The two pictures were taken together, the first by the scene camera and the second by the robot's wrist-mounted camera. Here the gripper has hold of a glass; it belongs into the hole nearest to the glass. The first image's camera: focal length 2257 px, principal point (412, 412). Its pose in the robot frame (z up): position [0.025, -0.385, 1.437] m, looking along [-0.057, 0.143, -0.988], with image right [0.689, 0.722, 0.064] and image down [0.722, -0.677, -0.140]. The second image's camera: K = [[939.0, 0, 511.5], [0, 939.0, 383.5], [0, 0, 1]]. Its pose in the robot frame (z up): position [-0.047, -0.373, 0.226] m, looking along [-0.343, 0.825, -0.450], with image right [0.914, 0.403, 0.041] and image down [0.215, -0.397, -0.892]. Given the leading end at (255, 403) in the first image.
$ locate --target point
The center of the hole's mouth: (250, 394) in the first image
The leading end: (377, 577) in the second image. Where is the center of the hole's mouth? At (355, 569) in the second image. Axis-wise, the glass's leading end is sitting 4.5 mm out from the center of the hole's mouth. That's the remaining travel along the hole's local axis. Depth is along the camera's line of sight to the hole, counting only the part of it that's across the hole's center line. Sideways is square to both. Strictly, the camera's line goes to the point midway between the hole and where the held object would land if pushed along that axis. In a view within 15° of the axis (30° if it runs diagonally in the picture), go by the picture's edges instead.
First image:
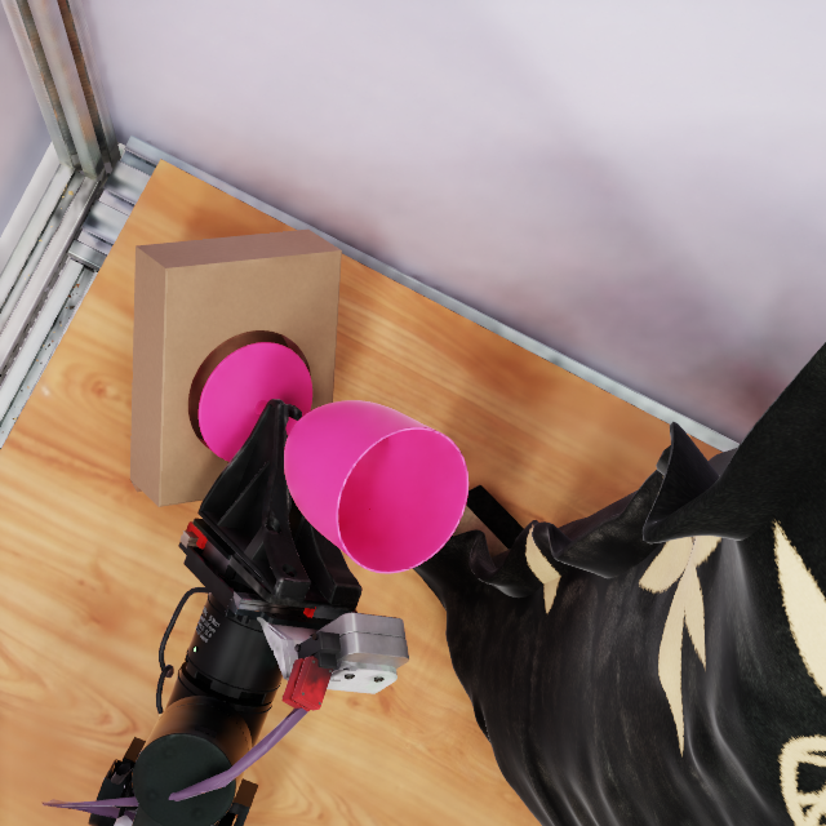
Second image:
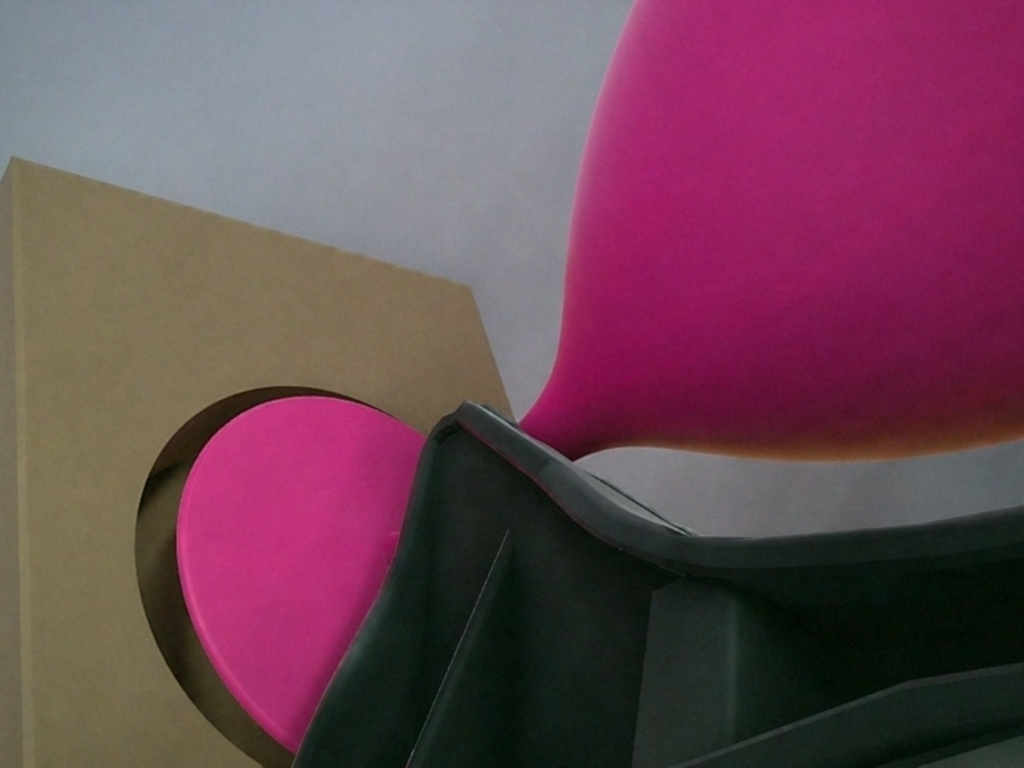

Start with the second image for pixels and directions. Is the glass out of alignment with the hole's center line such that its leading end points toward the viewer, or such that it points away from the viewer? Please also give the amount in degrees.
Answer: 3° toward

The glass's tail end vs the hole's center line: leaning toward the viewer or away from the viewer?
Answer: away

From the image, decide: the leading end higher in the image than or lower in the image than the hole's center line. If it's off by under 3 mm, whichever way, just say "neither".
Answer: lower

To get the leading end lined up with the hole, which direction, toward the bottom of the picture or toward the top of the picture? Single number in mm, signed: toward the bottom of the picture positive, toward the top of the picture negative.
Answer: -3.7
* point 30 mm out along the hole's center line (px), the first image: (272, 412)
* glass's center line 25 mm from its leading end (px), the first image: (275, 416)
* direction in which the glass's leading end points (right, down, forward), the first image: [-0.53, -0.31, 0.79]
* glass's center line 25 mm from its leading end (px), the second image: (463, 507)
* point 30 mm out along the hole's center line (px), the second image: (449, 488)
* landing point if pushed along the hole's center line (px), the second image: (364, 588)
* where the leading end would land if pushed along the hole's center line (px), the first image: (251, 400)

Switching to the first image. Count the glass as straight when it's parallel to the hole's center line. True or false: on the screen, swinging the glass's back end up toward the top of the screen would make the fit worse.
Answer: True
